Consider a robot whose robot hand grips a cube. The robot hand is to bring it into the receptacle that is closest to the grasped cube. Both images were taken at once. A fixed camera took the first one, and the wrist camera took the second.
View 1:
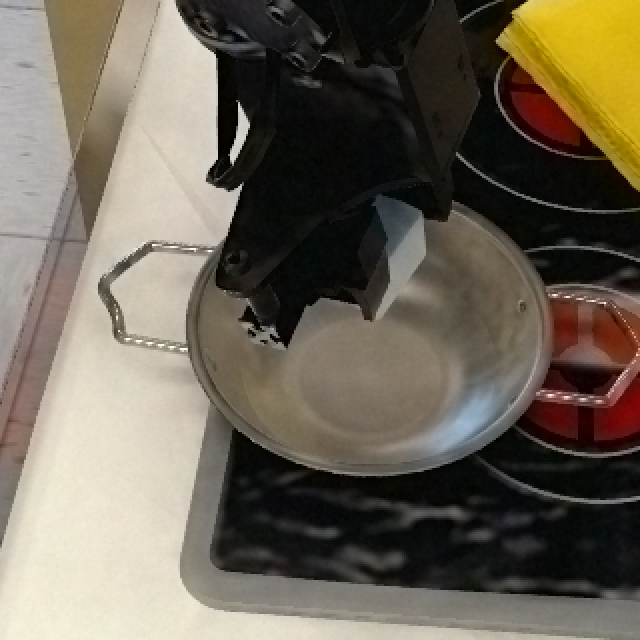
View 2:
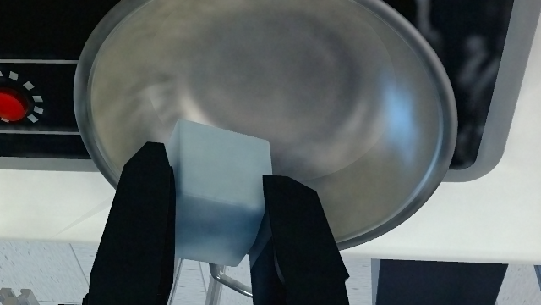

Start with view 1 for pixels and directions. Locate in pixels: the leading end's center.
(364, 266)
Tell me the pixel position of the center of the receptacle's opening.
(371, 316)
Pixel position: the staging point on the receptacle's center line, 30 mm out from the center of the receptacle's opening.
(374, 244)
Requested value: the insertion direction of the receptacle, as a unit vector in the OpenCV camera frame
[-0.07, 0.64, 0.77]
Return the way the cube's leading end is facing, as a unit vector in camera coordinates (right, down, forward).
[0.01, 0.49, 0.87]
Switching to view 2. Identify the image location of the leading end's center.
(208, 161)
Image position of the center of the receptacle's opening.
(259, 141)
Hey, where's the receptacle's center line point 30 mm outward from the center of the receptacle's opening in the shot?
(244, 229)
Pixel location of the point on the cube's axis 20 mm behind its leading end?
(210, 222)
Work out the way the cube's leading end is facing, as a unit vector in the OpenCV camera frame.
[-0.09, -0.72, 0.69]
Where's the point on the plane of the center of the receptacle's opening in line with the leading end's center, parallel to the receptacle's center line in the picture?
(211, 148)
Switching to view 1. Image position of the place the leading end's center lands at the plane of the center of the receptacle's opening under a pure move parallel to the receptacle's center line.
(364, 277)
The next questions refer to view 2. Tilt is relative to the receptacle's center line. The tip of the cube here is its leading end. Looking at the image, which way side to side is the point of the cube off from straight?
Left
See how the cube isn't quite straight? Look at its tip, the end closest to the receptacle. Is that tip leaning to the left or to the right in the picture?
Left
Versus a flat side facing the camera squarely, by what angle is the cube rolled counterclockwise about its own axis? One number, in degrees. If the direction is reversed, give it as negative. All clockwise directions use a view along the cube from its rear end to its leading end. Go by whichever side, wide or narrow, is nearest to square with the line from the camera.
-21
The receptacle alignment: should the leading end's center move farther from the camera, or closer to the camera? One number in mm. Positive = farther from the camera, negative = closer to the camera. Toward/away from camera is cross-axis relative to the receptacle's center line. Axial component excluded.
-6
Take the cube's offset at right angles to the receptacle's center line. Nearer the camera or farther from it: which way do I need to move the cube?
Nearer the camera.
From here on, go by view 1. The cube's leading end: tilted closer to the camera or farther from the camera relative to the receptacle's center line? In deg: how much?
Farther, 11 degrees
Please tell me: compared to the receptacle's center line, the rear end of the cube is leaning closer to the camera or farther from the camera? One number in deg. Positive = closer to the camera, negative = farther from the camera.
11
